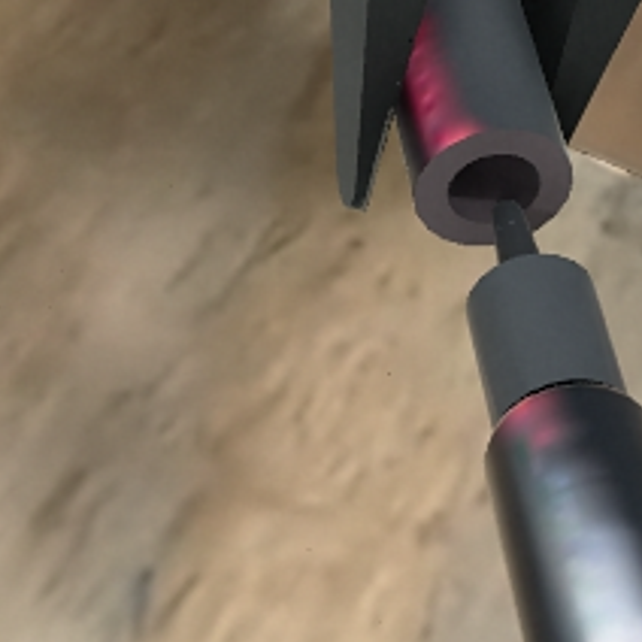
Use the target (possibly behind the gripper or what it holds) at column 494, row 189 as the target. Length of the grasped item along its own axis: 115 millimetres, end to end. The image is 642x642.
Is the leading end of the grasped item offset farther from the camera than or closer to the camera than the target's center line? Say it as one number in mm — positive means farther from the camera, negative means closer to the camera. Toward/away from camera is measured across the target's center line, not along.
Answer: -0.1

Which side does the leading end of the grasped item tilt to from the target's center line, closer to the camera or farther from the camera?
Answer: Farther

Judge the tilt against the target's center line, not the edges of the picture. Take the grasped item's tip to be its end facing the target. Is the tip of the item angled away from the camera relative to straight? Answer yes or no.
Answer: yes

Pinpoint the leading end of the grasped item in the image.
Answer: (505, 209)

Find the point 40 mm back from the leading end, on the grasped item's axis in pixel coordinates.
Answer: (597, 549)

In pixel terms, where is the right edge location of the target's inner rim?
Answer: (540, 176)

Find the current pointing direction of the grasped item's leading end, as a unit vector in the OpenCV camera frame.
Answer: [-0.19, -0.61, 0.77]

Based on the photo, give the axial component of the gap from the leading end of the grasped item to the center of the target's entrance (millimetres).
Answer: 3.1 mm

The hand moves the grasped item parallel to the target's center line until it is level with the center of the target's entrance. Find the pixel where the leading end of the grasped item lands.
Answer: (499, 187)
